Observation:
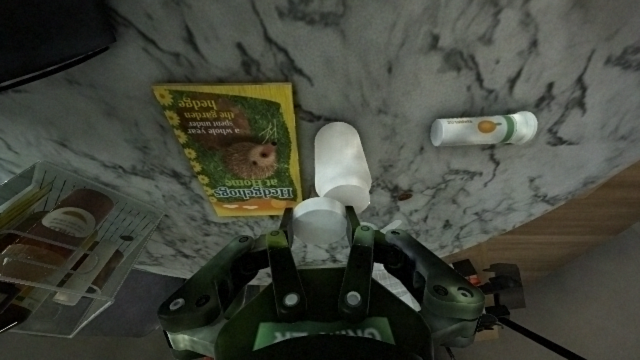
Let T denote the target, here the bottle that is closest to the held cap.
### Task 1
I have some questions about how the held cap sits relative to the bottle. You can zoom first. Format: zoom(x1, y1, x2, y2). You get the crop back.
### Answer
zoom(220, 140, 390, 310)
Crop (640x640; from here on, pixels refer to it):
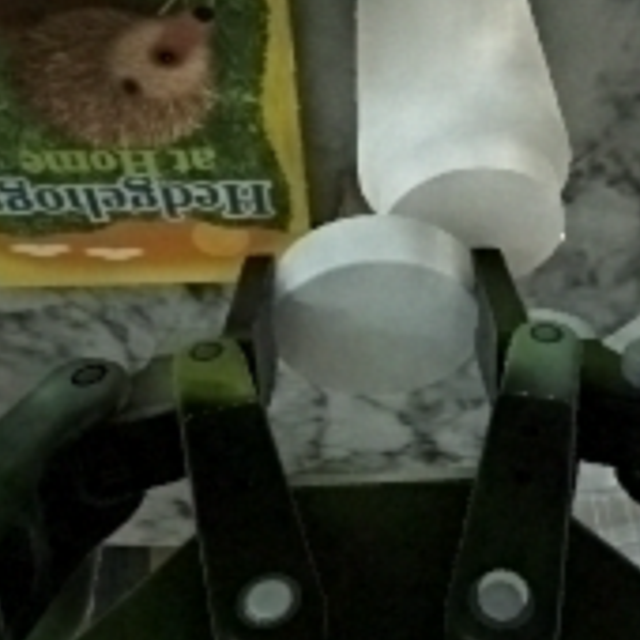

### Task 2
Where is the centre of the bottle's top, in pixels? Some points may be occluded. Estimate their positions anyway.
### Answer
(473, 232)

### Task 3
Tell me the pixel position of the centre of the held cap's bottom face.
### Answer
(375, 288)

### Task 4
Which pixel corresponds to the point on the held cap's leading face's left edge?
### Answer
(274, 297)

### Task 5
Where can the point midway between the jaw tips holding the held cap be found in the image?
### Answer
(375, 283)

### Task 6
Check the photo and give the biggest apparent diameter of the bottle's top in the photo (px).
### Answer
185

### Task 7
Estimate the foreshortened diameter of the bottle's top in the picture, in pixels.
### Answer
120

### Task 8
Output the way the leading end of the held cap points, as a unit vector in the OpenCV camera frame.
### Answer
[-0.03, -0.63, 0.77]

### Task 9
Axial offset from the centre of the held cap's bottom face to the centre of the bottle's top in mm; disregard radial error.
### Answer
5.0 mm

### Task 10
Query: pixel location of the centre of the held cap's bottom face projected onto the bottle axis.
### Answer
(475, 250)

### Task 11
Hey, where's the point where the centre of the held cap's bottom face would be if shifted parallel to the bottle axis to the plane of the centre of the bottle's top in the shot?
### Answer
(375, 271)

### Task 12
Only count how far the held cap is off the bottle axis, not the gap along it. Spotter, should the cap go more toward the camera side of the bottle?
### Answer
Yes

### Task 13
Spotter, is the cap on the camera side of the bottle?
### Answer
No

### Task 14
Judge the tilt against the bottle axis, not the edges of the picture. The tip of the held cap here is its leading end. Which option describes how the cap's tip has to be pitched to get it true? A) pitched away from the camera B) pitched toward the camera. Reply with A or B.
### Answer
B

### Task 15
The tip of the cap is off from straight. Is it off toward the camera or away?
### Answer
away
